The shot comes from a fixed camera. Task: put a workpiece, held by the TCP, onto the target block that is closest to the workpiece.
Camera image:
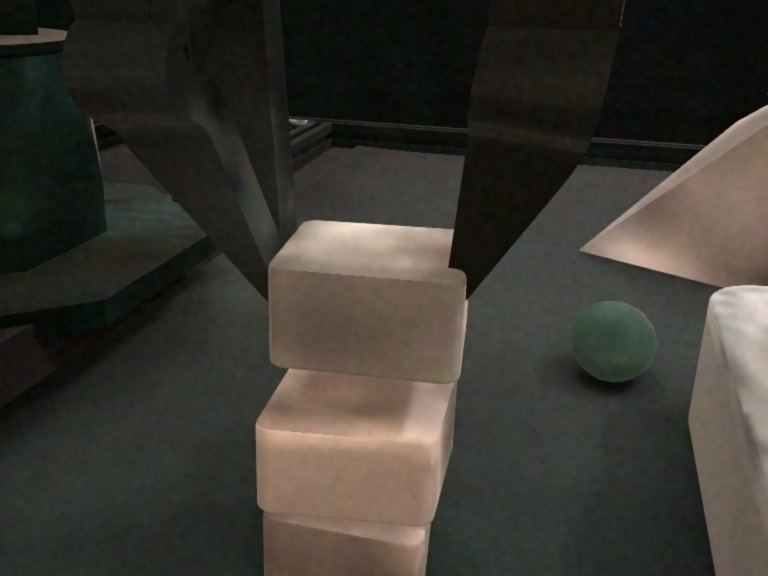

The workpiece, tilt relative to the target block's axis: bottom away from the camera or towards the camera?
towards
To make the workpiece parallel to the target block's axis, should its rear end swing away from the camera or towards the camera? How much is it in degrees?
2 degrees towards
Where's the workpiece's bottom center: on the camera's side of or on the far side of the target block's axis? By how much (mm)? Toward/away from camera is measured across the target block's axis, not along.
6 mm to the camera's side
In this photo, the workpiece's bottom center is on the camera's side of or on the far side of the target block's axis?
camera's side
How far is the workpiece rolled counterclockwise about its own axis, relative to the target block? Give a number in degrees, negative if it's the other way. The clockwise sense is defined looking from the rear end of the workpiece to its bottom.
-1
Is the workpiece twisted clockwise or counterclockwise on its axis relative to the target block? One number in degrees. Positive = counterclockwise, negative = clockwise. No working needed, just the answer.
-1
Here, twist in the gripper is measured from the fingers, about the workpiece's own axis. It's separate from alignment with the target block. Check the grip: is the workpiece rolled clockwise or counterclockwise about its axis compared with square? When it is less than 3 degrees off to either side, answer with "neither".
counterclockwise
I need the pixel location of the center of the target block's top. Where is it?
(363, 391)
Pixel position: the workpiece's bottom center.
(372, 341)
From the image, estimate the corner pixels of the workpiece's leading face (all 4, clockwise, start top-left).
(303, 305), (467, 317), (459, 387), (259, 371)
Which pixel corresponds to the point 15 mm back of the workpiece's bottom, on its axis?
(374, 276)
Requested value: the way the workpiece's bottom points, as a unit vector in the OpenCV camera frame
[-0.03, 0.95, 0.31]
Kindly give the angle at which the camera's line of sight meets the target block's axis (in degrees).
64
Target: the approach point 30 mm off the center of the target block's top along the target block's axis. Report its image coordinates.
(367, 269)
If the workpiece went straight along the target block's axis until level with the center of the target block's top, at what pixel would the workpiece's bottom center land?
(370, 403)
